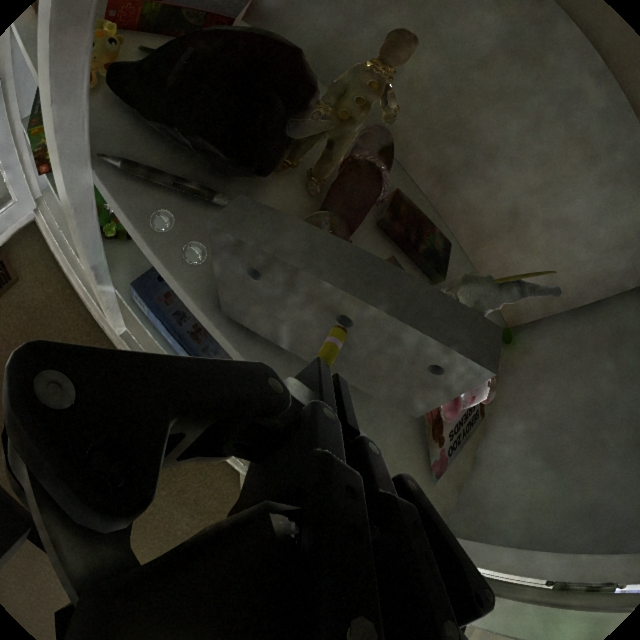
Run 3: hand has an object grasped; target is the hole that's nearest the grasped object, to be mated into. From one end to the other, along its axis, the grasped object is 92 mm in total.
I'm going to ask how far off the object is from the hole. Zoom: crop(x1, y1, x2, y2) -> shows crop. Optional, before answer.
crop(280, 290, 380, 390)
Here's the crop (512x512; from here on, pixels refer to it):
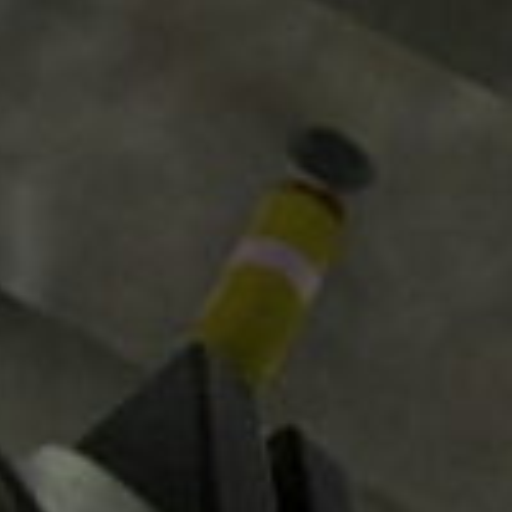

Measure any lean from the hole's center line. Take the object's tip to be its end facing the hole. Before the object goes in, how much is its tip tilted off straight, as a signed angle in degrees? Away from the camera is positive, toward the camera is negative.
+6°

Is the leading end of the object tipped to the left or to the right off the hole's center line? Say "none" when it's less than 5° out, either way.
none

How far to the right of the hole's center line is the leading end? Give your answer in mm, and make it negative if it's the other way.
0.3
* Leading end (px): (309, 205)
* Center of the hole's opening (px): (330, 159)
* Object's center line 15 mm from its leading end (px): (247, 323)
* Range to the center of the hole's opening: 14.7 cm
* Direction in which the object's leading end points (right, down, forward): [0.41, -0.68, 0.61]

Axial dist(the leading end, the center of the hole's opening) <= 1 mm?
No
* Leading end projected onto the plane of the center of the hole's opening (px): (333, 161)
